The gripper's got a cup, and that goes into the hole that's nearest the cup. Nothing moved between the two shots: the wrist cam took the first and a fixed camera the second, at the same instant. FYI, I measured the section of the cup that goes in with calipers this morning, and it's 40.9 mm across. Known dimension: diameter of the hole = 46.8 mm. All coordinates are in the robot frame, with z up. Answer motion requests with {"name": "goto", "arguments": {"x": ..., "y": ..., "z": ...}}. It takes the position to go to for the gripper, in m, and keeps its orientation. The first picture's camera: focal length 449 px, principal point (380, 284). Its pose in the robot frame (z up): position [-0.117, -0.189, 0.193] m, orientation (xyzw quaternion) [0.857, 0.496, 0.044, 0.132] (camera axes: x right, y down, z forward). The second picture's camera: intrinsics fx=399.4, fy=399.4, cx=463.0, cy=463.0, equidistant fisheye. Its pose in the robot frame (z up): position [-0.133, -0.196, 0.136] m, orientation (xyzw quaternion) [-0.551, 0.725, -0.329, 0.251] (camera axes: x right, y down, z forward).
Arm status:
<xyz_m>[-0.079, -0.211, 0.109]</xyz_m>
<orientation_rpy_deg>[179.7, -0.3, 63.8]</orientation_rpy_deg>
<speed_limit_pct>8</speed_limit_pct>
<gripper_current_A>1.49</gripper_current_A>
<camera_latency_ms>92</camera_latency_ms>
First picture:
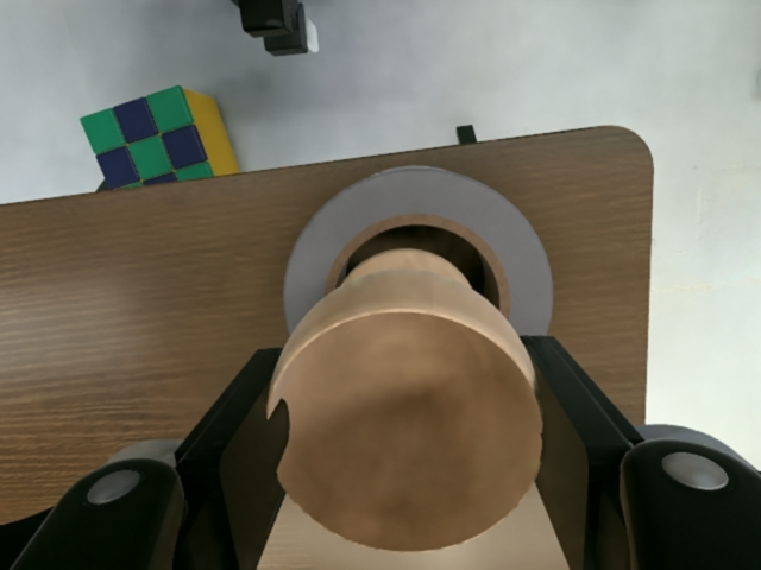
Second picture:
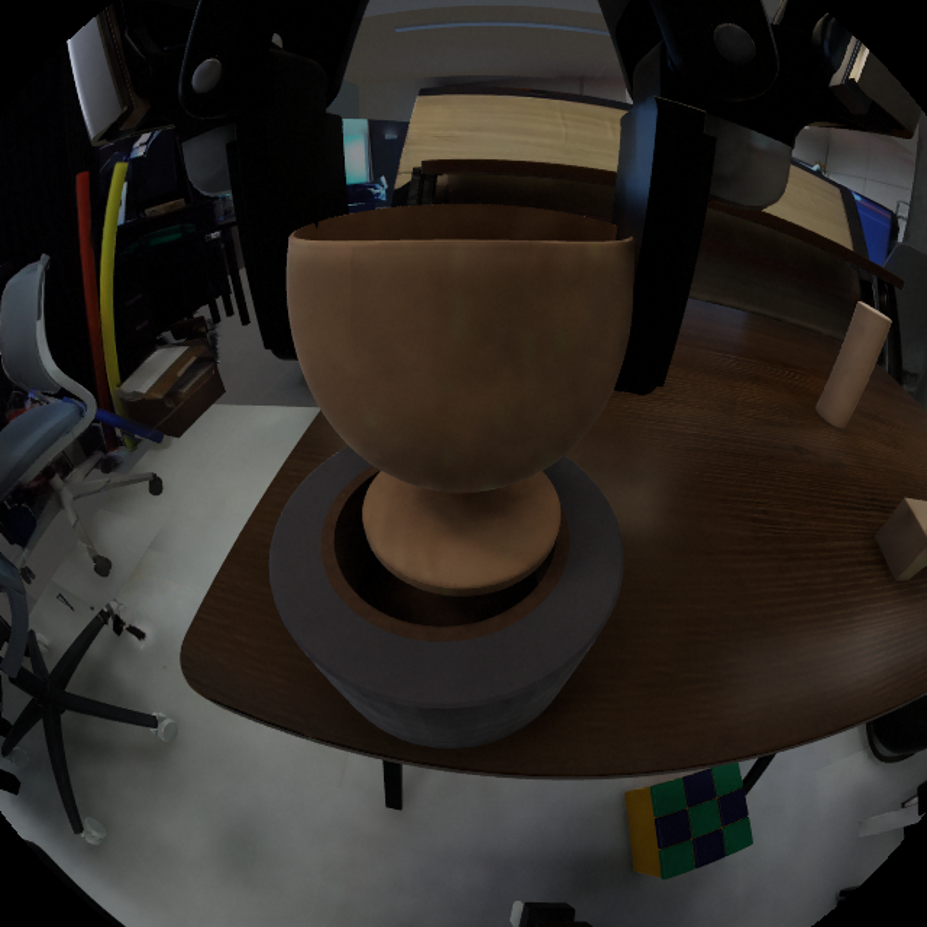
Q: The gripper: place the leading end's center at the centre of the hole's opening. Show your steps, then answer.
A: Now at [-0.079, -0.211, 0.109]
Move by [-0.001, 0.004, -0.001]
x: -0.079 - 0.001 = -0.080
y: -0.211 + 0.004 = -0.207
z: 0.109 - 0.001 = 0.108
Answer: {"name": "goto", "arguments": {"x": -0.080, "y": -0.207, "z": 0.108}}
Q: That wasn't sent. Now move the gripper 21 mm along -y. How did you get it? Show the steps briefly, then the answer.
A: Now at [-0.079, -0.211, 0.109]
Move by [0.000, -0.021, 0.000]
x: -0.079 + 0.000 = -0.079
y: -0.211 - 0.021 = -0.232
z: 0.109 + 0.000 = 0.109
Answer: {"name": "goto", "arguments": {"x": -0.079, "y": -0.232, "z": 0.109}}
